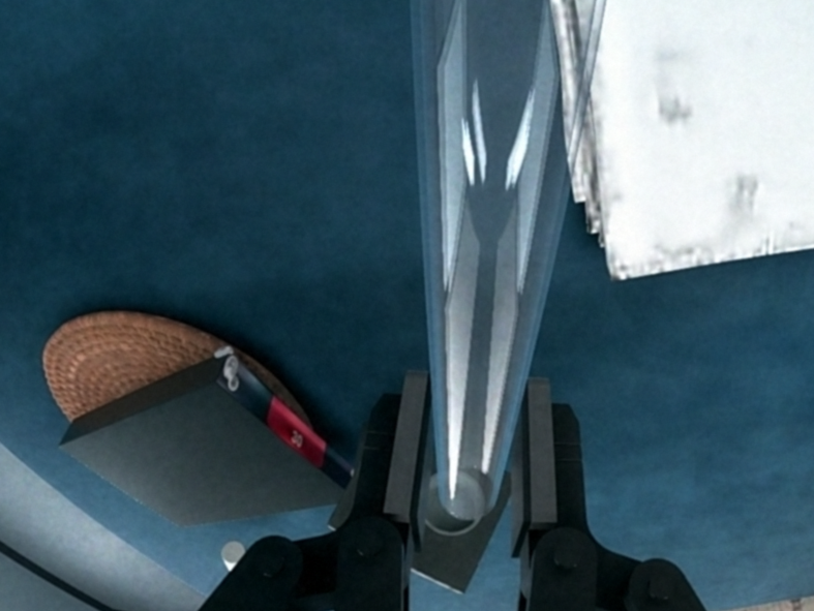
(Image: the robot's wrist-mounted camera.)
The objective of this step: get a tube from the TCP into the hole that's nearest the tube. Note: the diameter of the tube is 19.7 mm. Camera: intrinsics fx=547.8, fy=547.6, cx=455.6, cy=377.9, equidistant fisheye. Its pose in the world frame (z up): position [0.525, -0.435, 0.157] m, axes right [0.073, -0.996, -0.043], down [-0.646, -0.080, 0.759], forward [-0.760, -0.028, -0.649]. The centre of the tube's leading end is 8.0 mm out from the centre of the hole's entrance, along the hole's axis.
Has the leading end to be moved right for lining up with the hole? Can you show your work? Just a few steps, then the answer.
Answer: Leading end at [468, 492], hole at [451, 502]
Gap along the axis ≈ 8.0 mm
Pushed straight in, it lands at [466, 496]
Its miss has a component of 15.0 px right
Scale that way ≈ 2.85 px/mm
Offset = 15.0 / 2.85 = 5.3 mm
=> No
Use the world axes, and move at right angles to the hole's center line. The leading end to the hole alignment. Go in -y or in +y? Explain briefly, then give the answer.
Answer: Move right ≈ -5.3 mm, along [0.02, -1.00, -0.06]
Move down in the image ≈ 2.1 mm, along [-0.31, -0.06, 0.95]
y: -5.3 × -1.0 + 2.1 × -0.06 = 5.2 mm
=> +y
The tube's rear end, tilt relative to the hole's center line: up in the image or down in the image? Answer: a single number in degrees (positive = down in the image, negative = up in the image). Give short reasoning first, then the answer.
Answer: Leading end at [468, 492]
50 mm back along its center line: [473, 433]
If it were straight, that would be at [483, 458]
The difference has a component of 25.2 px up in the image
At about 3.83 px/mm, that's 25.2 / 3.83 = 6.6 mm
Its rear end leans asin(6.6 / 50) = 8° that way, so its leading end points down in the image
=> -8
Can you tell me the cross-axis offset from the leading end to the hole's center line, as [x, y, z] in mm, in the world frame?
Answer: [-0.8, 5.1, 2.3]
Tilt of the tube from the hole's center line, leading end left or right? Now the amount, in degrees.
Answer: Right, 3°
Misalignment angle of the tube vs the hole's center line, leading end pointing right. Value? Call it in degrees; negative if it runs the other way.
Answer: 3
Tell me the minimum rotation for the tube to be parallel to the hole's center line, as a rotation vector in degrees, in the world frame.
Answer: [1, -7, -3]
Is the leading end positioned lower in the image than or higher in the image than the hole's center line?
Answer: Higher
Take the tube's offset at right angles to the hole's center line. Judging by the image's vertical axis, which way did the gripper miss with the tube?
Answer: Up
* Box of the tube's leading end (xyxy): [439, 465, 497, 520]
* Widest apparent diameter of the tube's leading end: 58 px
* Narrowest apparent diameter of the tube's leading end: 55 px
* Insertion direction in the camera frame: [-0.06, 0.37, 0.93]
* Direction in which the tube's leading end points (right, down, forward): [-0.01, 0.49, 0.87]
